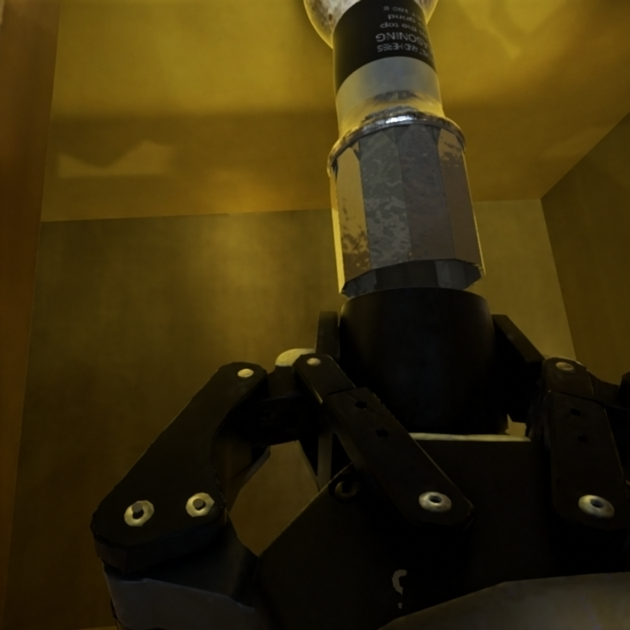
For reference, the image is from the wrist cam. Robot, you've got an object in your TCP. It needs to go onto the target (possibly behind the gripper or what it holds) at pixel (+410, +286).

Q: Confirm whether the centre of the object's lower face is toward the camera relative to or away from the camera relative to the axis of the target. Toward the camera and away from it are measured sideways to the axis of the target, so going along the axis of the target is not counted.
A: Away
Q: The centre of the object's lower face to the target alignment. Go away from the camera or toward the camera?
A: Toward
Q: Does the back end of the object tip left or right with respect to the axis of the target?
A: Left
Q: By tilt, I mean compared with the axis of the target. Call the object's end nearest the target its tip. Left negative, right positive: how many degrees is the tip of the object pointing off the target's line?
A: 5.6°
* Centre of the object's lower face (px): [412, 306]
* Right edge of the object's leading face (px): [488, 303]
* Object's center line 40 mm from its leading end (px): [415, 420]
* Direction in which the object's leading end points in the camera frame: [0.02, -0.97, 0.23]
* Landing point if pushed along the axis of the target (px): [410, 291]
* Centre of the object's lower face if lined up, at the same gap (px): [412, 302]
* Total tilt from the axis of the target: 5.6°
